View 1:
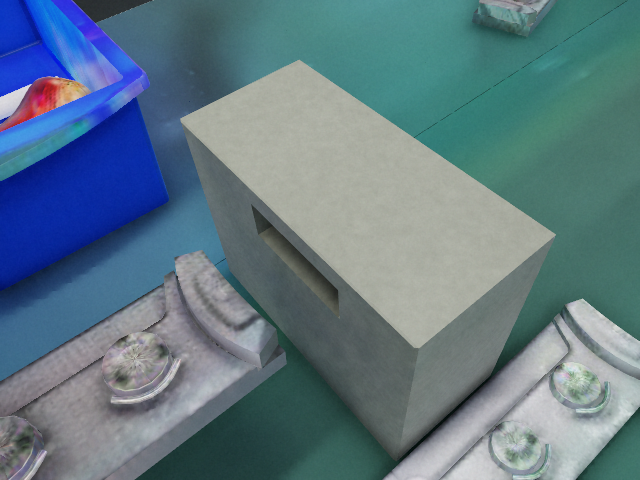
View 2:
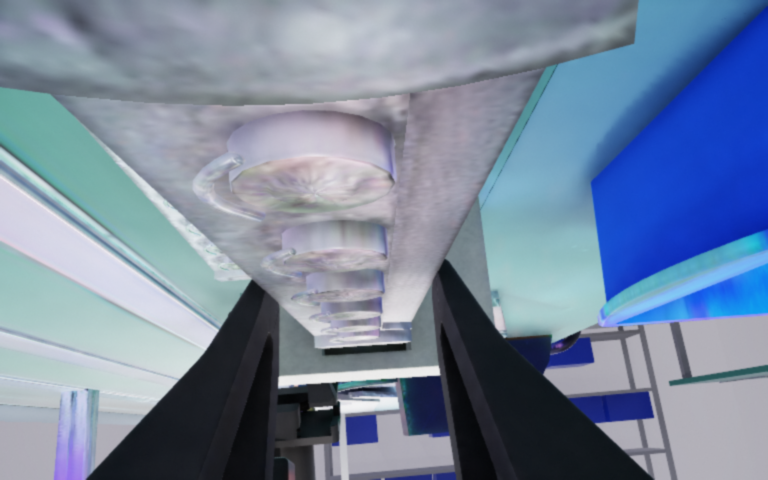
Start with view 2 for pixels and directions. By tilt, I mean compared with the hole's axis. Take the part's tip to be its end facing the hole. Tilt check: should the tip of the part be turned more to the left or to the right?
left
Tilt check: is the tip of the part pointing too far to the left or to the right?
right
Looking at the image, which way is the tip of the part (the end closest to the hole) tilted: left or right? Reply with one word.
right
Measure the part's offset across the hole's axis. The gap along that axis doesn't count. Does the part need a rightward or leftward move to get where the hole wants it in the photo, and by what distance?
Rightward, 2 mm
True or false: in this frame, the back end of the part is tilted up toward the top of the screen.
False
